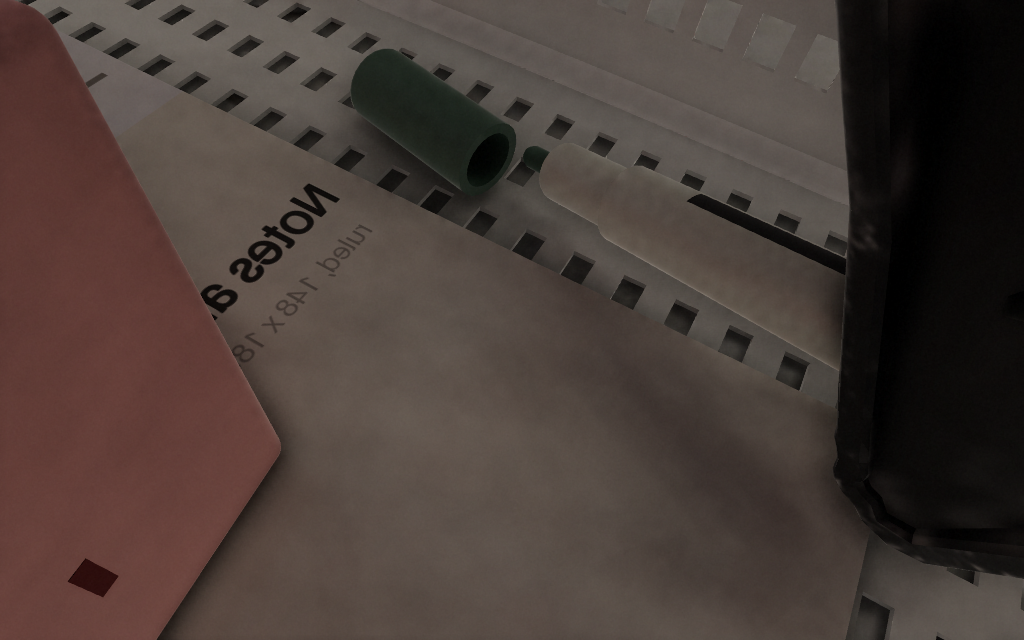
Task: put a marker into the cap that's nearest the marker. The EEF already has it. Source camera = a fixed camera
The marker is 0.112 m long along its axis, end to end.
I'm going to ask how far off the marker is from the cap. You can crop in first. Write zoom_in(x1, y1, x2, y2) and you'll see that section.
zoom_in(370, 50, 660, 340)
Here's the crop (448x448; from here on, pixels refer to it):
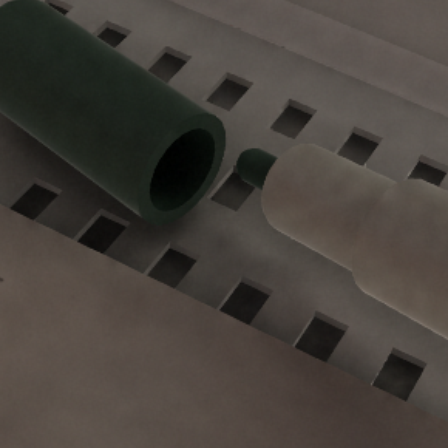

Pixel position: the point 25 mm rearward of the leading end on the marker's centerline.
(408, 244)

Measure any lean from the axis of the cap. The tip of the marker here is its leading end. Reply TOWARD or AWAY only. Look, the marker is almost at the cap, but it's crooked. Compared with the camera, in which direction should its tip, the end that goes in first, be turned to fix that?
TOWARD

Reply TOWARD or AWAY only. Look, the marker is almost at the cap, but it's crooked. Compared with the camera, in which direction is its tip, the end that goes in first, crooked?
AWAY

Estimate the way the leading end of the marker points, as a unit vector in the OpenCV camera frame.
[-0.63, -0.48, 0.61]

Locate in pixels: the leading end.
(243, 161)

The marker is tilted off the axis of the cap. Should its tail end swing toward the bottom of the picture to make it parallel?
yes

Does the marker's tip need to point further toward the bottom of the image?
No

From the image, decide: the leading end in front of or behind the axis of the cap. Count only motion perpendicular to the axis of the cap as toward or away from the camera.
behind

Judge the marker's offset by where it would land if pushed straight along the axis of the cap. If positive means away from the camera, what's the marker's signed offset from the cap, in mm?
+4.5 mm

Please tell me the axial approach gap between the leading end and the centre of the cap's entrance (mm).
3.2 mm

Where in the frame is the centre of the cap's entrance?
(182, 170)

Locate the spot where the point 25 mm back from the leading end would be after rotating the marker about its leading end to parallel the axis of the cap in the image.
(418, 279)

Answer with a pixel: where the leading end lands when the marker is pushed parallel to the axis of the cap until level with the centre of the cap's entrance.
(223, 147)

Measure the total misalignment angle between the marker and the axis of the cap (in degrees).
15°
